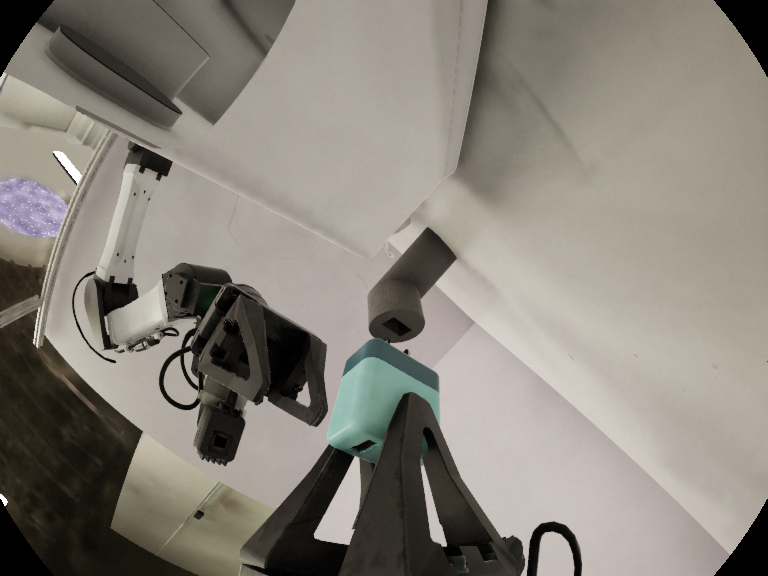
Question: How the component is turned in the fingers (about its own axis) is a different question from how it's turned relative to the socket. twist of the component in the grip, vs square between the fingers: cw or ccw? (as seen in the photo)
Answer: ccw

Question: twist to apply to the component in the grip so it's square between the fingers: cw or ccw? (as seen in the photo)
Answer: cw

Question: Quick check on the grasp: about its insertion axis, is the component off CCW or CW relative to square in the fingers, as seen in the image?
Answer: CCW

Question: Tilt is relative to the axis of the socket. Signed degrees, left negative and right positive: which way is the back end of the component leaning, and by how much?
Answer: -9°

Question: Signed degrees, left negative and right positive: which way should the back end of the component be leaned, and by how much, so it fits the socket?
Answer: +9°

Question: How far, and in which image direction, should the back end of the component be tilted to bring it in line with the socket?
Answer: 9° to the right

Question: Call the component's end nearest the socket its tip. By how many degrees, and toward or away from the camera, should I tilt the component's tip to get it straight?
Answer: 13 degrees, toward the camera.

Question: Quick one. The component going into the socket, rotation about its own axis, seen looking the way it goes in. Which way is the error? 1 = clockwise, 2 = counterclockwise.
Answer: 2

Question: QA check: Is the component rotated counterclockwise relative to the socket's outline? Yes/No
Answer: Yes

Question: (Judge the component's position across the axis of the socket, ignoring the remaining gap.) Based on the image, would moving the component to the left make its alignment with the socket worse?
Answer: Yes

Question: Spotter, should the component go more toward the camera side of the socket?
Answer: Yes

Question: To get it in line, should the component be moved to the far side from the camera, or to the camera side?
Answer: To the camera side, 2 mm.

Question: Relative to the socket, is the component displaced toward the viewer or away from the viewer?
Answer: Away from the viewer
